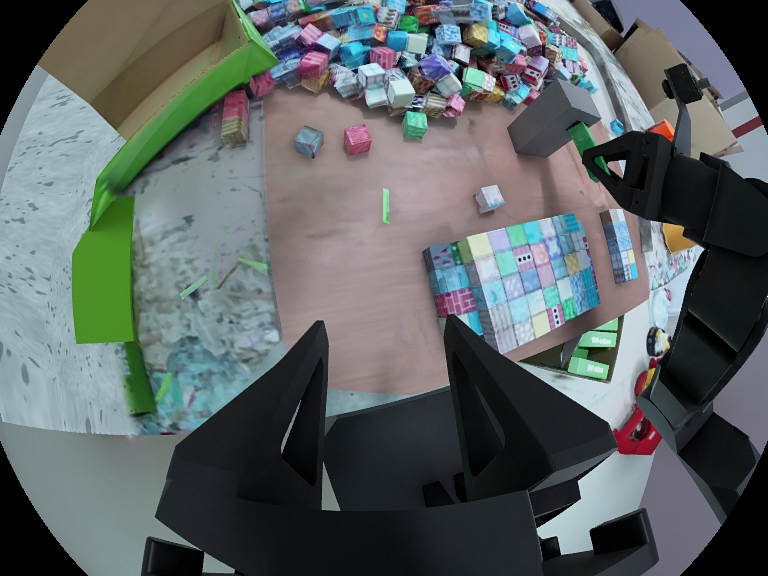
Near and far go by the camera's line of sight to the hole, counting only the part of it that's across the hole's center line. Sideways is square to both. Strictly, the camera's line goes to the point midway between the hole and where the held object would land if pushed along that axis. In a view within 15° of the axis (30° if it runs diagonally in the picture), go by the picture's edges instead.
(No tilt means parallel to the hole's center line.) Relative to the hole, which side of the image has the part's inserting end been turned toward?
Left
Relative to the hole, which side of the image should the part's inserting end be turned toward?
Right
